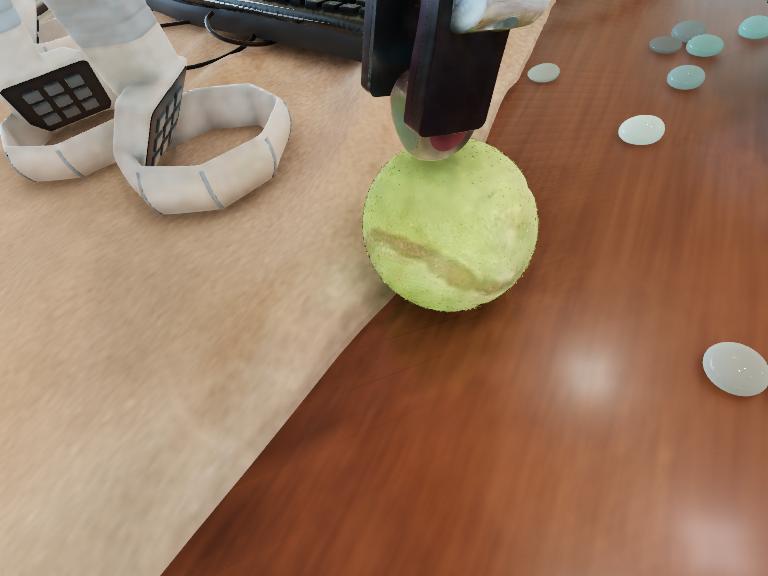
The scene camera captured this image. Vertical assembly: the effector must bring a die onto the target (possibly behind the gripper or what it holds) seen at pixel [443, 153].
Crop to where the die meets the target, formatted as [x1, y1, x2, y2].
[360, 80, 500, 220]
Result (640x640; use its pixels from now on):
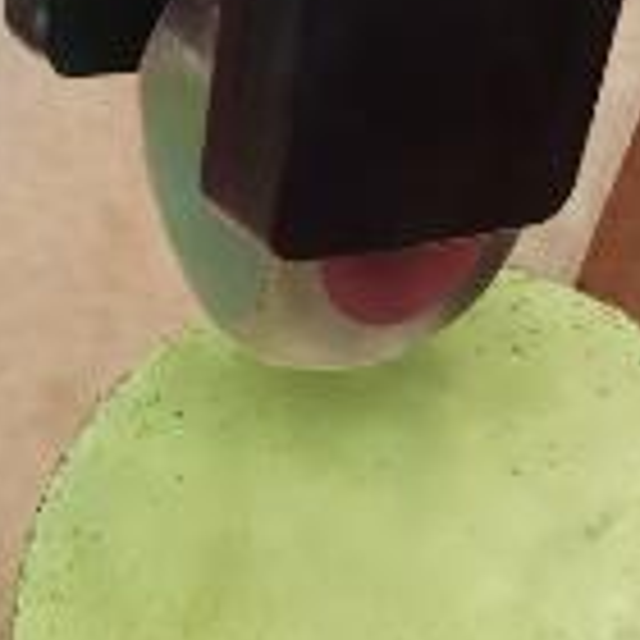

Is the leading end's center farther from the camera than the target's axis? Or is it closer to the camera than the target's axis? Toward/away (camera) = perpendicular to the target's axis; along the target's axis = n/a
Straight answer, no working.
Closer

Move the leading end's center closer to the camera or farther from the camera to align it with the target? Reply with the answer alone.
Farther

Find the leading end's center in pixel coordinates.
x=332, y=281

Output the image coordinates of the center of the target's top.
x=381, y=336

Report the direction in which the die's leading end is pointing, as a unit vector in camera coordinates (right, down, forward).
[0.15, 0.61, 0.78]

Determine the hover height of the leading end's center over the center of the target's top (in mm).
5.9 mm

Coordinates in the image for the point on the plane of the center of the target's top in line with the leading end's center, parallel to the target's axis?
x=337, y=356
